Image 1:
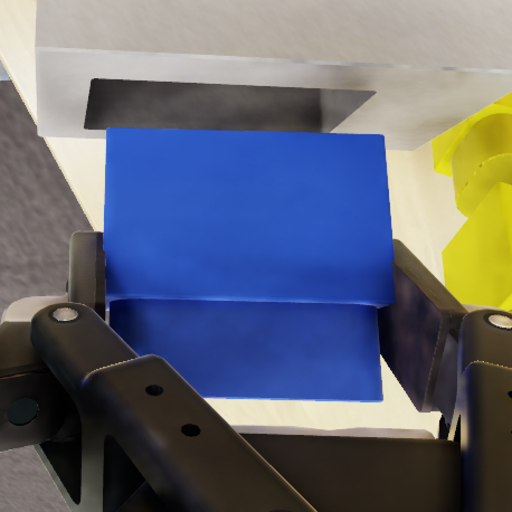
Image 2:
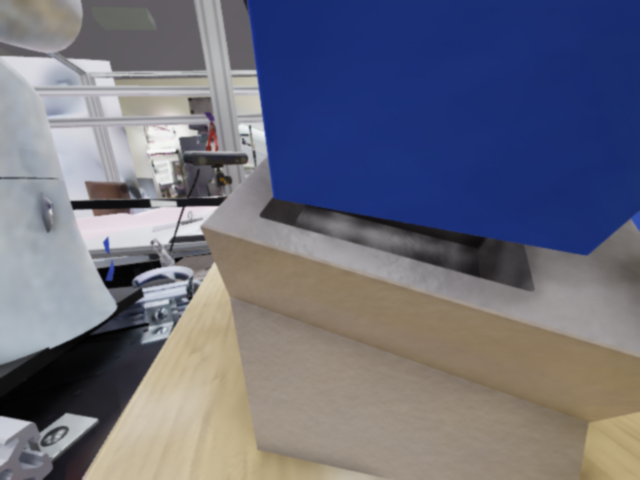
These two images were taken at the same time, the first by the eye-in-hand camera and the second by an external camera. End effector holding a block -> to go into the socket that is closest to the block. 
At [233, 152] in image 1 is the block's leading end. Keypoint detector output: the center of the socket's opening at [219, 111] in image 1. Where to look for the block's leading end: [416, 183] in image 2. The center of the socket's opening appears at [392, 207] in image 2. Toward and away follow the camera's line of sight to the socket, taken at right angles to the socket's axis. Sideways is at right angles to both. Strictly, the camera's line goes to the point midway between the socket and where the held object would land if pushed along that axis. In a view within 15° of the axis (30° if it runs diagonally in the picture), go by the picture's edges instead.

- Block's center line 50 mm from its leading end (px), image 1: [238, 360]
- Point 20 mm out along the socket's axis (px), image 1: [221, 189]
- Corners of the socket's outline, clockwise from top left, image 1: [91, 78], [378, 91], [322, 138], [83, 129]
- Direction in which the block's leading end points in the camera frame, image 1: [0.02, -0.96, 0.27]
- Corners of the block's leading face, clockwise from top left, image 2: [310, 137], [539, 170], [590, 257], [271, 198]
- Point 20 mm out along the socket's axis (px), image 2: [413, 138]
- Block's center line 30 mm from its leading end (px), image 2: [469, 27]
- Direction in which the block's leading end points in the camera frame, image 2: [-0.02, 0.69, 0.72]
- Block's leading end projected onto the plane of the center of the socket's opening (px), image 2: [405, 213]
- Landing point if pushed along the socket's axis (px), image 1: [232, 114]
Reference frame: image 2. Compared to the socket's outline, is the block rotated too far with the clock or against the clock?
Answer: against
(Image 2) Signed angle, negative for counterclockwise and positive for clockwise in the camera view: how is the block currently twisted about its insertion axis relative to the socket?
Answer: -5°
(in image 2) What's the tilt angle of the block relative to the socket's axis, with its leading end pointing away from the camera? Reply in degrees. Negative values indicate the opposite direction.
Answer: -1
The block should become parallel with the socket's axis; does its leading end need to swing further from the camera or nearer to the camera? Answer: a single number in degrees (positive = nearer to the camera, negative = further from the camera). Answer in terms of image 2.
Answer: -1
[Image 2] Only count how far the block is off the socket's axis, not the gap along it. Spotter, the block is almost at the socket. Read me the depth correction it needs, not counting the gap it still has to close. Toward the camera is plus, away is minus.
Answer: -1 mm
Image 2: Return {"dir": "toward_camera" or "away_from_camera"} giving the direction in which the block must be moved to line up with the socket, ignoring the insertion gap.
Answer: {"dir": "away_from_camera"}
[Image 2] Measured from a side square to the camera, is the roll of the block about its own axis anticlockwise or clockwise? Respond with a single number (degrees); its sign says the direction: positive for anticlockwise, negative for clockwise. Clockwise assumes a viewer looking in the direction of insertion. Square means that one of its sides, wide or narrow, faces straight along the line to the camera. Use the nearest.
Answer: 9
